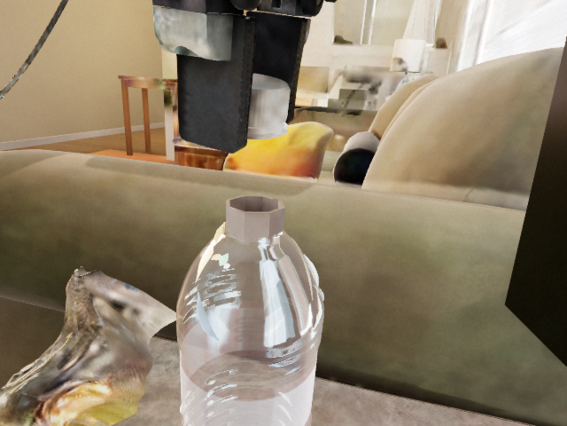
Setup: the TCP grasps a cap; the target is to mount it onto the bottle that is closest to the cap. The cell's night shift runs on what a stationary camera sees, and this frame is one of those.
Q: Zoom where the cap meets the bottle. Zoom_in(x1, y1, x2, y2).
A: zoom_in(170, 70, 360, 260)
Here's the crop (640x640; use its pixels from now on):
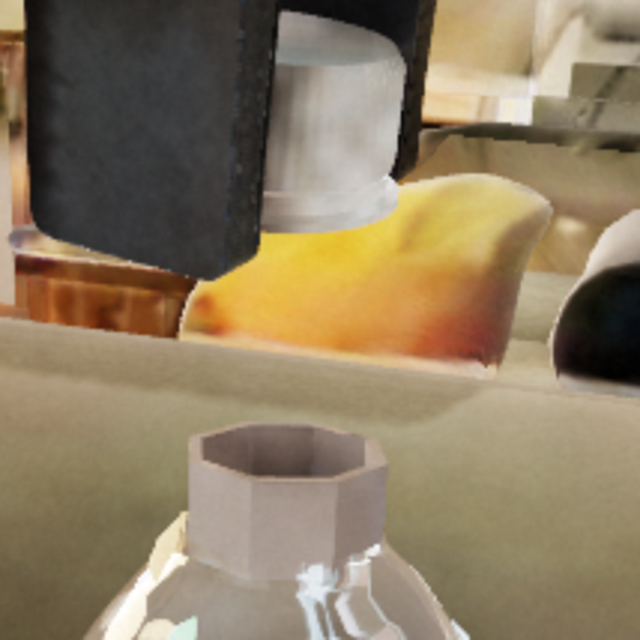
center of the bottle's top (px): [287, 449]
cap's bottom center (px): [254, 185]
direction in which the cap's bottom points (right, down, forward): [-0.12, 0.86, 0.50]
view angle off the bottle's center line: 72 degrees
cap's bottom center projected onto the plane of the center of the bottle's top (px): [247, 460]

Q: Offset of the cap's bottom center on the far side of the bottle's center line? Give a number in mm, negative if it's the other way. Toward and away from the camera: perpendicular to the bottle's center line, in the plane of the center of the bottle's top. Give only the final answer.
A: -4.6

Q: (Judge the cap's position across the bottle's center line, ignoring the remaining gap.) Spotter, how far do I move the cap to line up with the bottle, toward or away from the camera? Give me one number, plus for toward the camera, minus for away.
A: -4.6 mm

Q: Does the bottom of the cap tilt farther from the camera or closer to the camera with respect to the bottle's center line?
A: farther

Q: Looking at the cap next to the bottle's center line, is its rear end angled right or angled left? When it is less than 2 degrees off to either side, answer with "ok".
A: right

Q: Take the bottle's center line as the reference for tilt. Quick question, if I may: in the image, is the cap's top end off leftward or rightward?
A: It is off 3° rightward.

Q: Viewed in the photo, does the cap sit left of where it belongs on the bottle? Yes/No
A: Yes

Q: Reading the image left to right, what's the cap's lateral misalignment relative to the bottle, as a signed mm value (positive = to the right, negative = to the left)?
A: -4.5 mm
